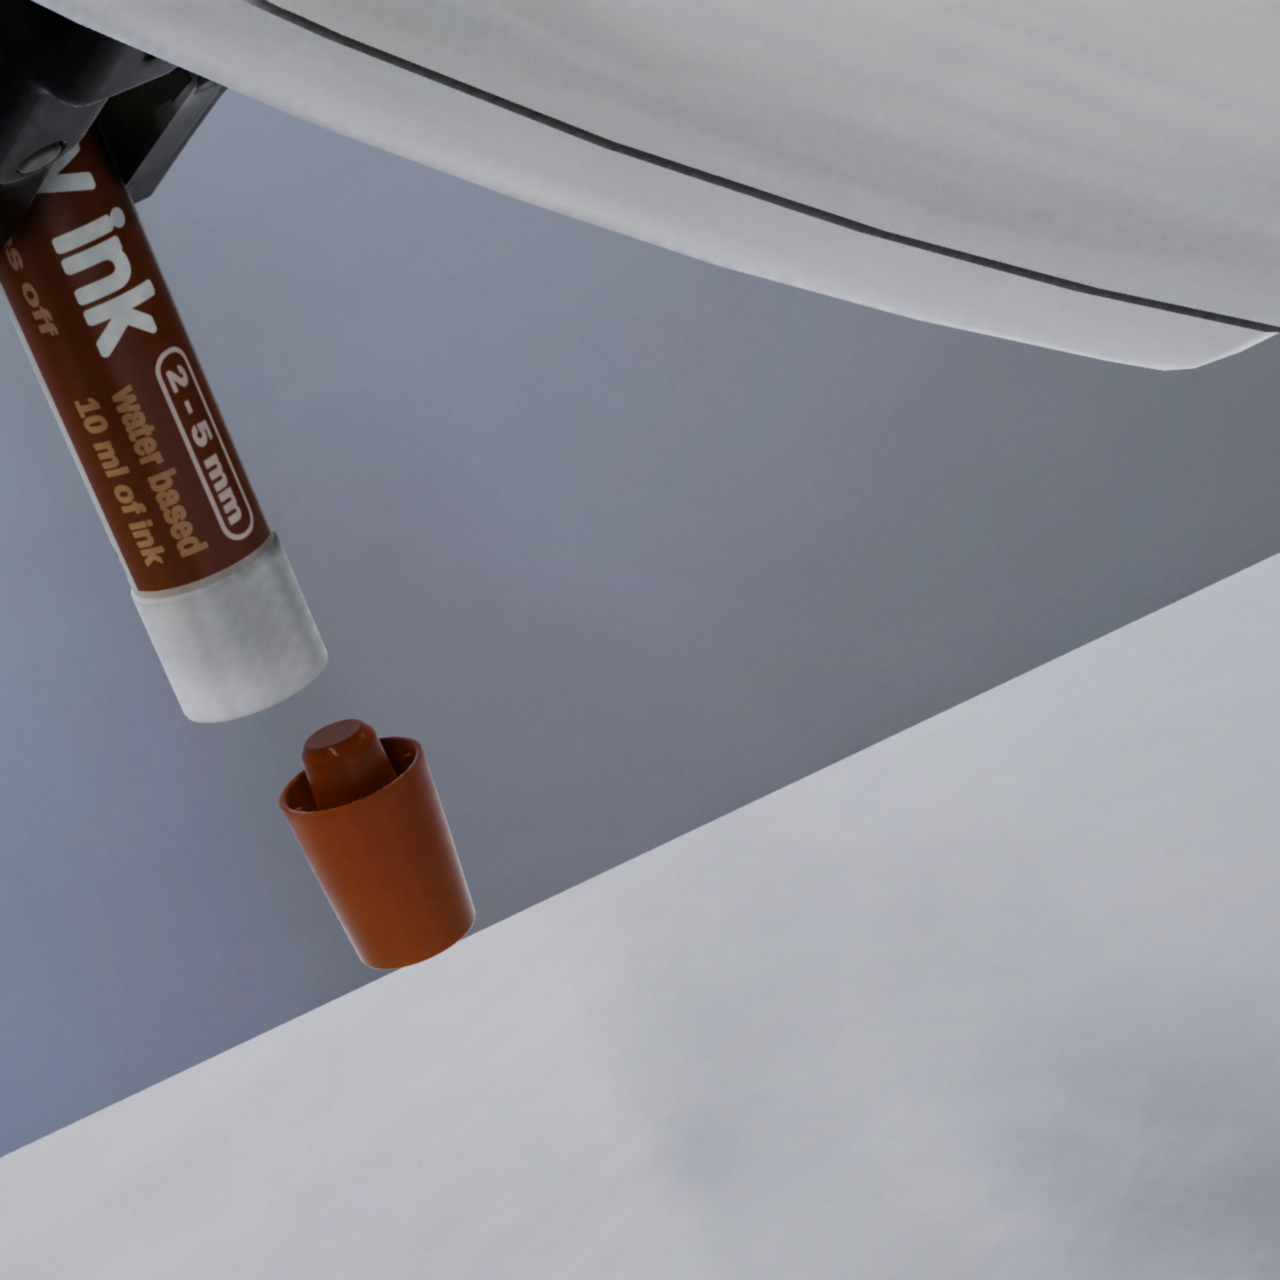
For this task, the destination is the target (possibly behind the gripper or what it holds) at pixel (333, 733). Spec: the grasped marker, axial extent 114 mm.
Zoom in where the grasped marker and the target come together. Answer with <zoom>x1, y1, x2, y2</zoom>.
<zoom>70, 390, 480, 800</zoom>
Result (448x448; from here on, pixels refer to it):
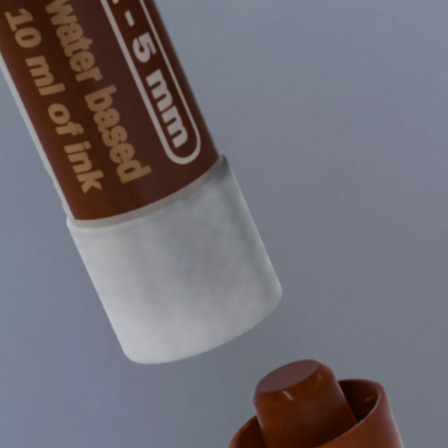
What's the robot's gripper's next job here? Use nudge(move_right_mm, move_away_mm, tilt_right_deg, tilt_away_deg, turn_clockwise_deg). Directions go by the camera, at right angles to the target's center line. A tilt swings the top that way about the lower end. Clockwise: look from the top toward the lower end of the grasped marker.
nudge(5.9, -2.5, 0, 1, 0)
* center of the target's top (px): (287,375)
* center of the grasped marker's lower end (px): (204,322)
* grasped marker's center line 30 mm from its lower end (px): (94,70)
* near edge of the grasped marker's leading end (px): (214,349)
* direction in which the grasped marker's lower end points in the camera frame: [0.32, 0.87, 0.37]
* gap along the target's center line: 8.4 mm
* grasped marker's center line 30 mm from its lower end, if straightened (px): (94,69)
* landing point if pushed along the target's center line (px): (233,389)
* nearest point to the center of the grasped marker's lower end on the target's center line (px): (258,307)
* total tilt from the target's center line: 1°
